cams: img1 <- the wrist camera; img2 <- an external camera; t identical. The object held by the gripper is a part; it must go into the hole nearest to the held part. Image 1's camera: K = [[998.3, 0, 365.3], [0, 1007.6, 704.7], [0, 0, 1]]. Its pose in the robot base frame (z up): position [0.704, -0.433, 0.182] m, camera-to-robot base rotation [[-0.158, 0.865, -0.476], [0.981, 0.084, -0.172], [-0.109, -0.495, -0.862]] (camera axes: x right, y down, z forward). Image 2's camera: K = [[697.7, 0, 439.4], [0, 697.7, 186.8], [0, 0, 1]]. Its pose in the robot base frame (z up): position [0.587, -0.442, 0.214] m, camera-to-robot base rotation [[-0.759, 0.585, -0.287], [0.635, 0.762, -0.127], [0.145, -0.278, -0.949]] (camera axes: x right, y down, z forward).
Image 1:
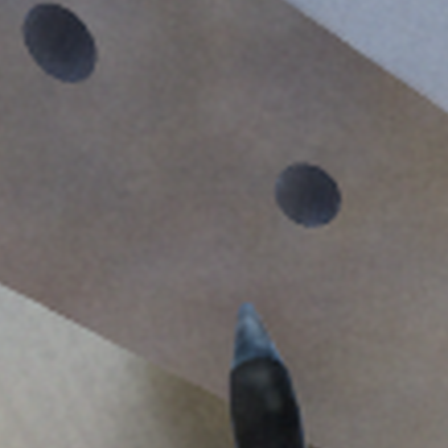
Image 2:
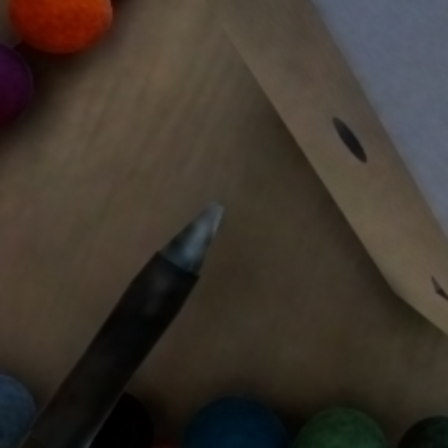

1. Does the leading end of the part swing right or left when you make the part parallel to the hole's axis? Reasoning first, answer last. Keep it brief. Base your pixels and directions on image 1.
Leading end at (246, 307)
20 mm back along its center line: (266, 416)
If it were straight, that would be at (216, 403)
The difference has a component of 52.5 px right
At about 7.08 px/mm, that's 52.5 / 7.08 = 7.4 mm
Its back end leans asin(7.4 / 20) = 22° that way, so its leading end points left
=> right
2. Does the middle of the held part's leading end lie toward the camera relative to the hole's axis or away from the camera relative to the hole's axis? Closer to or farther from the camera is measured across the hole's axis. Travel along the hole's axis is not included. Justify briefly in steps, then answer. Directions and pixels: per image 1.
Image 1: leading end at (246, 307), hole at (307, 196)
Image 2: leading end at (218, 204), hole at (349, 140)
Let g be the gap along the axis, d the offset away from image 1's camera, and s the offset to the right in image 1
s ≈ -4.1 mm
In image 1 it looks 17.5 mm out along the axis: 0.59 g + 0.81 d + 0.02 s = 17.5
In image 2 it looks 27.0 mm out along the axis: 0.97 g + 0.22 d + 0.04 s = 27.0
Solving: g = 27.6 mm, d = 1.6 mm
=> away
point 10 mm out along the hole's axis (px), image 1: (296, 235)
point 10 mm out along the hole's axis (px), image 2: (308, 168)
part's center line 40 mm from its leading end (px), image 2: (93, 390)
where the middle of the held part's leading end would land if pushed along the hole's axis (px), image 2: (336, 122)
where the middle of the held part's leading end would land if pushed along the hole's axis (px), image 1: (281, 193)
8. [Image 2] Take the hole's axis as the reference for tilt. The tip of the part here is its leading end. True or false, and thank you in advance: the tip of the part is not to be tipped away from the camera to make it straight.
False
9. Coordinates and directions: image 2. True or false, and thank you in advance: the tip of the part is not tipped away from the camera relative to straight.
True
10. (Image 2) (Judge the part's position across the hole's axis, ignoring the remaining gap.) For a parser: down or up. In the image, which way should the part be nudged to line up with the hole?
down
